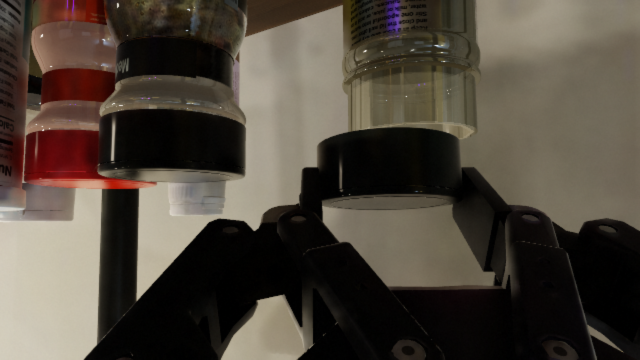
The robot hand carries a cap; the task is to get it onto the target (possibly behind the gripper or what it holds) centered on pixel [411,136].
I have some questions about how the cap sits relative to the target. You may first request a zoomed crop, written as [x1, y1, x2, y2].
[200, 0, 560, 360]
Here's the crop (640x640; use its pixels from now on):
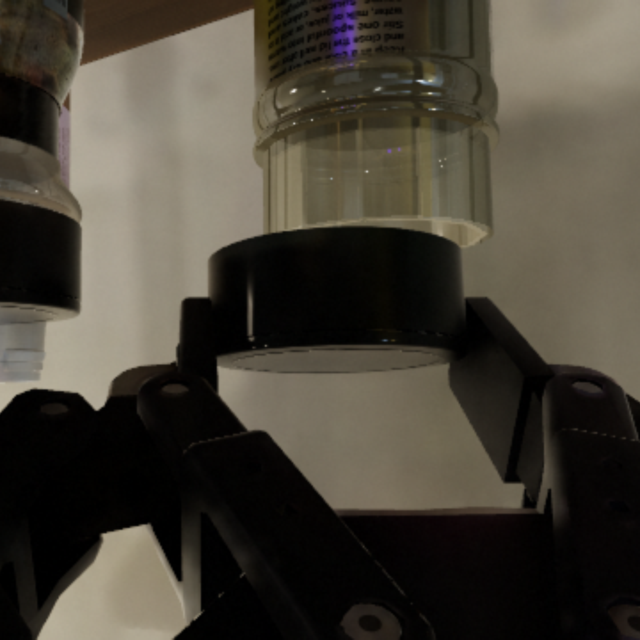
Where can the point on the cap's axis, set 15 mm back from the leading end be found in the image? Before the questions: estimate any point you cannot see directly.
[333, 329]
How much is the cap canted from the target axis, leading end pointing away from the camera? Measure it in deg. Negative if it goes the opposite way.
4
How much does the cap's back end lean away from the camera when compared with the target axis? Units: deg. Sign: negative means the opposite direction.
-4
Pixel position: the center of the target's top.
[375, 241]
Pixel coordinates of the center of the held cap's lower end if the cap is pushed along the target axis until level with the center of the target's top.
[331, 236]
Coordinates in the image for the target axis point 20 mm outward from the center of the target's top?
[378, 329]
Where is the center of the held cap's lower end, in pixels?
[331, 261]
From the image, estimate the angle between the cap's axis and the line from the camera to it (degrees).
76°
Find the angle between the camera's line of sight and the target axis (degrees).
79°
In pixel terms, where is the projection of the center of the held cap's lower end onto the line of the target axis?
[376, 265]
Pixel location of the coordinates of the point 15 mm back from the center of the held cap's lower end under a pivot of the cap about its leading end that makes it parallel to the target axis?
[333, 329]
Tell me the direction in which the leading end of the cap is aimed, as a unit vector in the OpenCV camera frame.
[-0.01, -0.99, 0.17]
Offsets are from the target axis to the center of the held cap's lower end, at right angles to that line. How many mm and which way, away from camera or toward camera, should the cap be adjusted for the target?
8.9 mm away from the camera.
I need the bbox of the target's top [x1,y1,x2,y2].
[271, 217, 488, 260]
